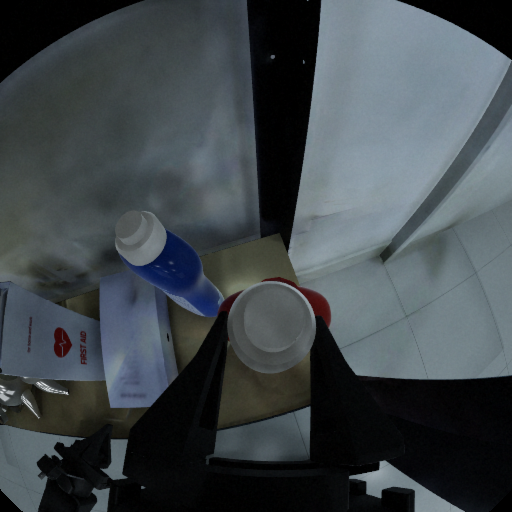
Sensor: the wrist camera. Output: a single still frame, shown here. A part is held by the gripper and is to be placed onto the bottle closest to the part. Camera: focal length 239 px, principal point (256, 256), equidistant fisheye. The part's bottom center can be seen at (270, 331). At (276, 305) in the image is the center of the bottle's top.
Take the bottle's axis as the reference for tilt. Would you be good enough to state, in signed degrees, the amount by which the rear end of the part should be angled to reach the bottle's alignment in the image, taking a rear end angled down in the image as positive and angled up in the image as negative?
+4.3°
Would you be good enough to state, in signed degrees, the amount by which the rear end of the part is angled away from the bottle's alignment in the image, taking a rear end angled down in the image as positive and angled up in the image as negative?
-4.3°
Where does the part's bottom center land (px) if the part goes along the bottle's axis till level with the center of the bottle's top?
(269, 335)
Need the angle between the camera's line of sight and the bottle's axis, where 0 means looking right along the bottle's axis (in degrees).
13.1
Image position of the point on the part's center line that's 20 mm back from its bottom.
(272, 323)
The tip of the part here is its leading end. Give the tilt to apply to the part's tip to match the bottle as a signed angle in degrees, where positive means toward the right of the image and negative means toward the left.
+1.9°
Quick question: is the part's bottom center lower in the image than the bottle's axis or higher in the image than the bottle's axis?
lower
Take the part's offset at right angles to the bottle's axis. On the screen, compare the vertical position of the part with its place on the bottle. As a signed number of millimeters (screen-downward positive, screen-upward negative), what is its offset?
+20.6 mm
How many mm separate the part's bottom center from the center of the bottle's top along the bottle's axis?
Unclear from nearly end-on: probably 13 to 30 mm. A look from the side would help.
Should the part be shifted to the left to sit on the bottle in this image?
No
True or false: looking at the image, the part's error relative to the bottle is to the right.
False
